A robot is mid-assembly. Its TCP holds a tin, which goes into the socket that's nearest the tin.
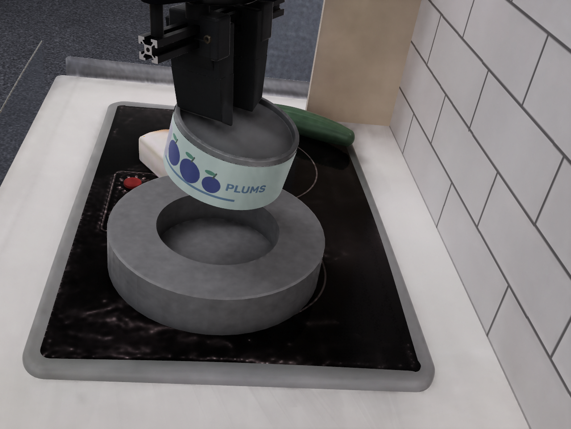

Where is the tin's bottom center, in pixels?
[224, 168]
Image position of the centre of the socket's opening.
[218, 226]
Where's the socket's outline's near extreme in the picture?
[214, 264]
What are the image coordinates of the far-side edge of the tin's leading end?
[228, 134]
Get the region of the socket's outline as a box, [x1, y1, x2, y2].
[156, 192, 279, 264]
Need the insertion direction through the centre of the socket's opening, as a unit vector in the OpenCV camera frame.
[-0.14, 0.82, 0.55]
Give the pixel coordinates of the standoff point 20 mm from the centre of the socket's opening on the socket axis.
[221, 195]
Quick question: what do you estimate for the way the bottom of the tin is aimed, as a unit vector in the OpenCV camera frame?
[-0.30, 0.73, 0.62]
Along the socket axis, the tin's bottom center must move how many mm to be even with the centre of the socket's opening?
34 mm
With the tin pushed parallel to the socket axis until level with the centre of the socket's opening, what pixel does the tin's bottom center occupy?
[219, 222]
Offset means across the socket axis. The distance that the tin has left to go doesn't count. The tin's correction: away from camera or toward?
Toward the camera.
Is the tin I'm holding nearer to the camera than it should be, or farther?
It's farther than it should be.
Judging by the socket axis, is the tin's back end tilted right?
yes
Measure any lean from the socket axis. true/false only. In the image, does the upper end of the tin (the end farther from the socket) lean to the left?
false
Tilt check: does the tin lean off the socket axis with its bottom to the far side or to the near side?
far side
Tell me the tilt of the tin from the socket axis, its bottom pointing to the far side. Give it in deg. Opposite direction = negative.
6
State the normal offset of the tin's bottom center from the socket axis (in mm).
4
